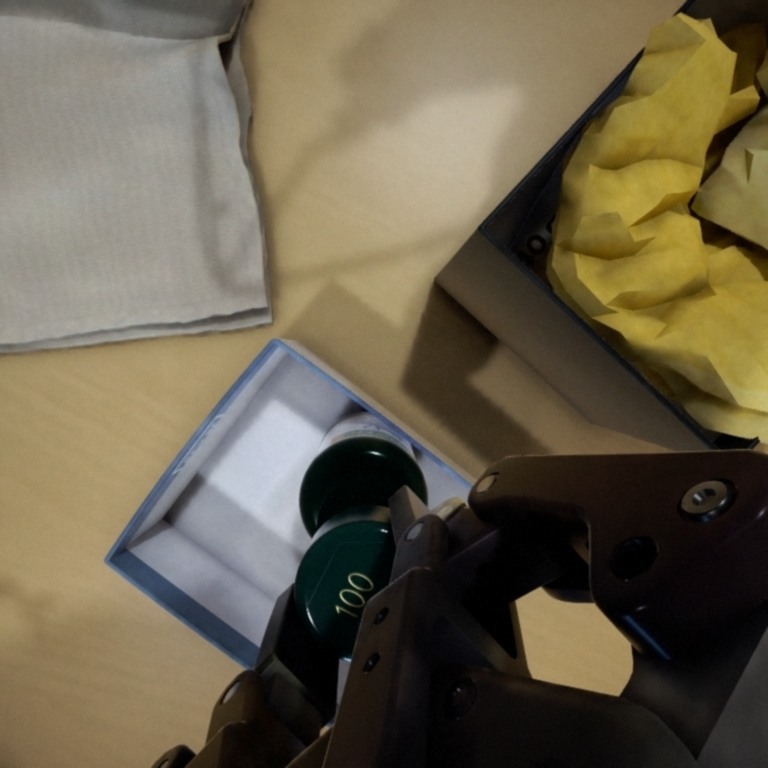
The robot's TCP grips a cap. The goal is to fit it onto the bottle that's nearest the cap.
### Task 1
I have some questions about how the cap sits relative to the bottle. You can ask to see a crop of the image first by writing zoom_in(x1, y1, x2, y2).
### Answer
zoom_in(220, 380, 500, 660)
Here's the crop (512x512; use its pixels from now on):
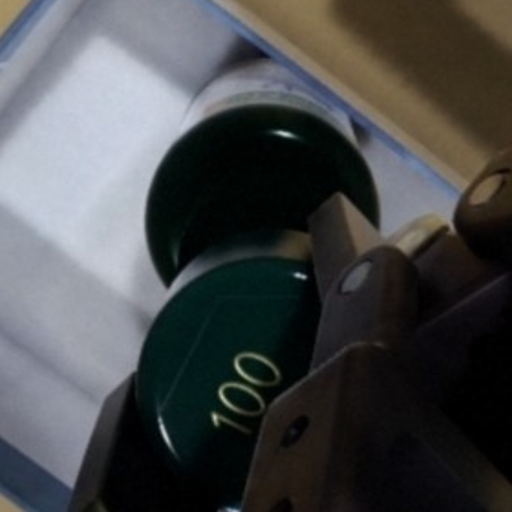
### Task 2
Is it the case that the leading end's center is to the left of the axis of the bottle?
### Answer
no
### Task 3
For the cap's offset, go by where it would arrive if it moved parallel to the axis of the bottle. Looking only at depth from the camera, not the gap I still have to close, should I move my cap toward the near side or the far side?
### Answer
Toward the near side.
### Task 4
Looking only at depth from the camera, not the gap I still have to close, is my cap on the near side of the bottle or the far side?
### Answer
It's on the far side.
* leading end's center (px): (273, 344)
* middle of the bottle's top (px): (261, 265)
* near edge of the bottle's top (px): (263, 181)
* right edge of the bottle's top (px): (345, 266)
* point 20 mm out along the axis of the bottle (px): (259, 309)
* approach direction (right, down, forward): [-0.03, -0.07, 1.00]
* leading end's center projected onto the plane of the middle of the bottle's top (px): (273, 305)
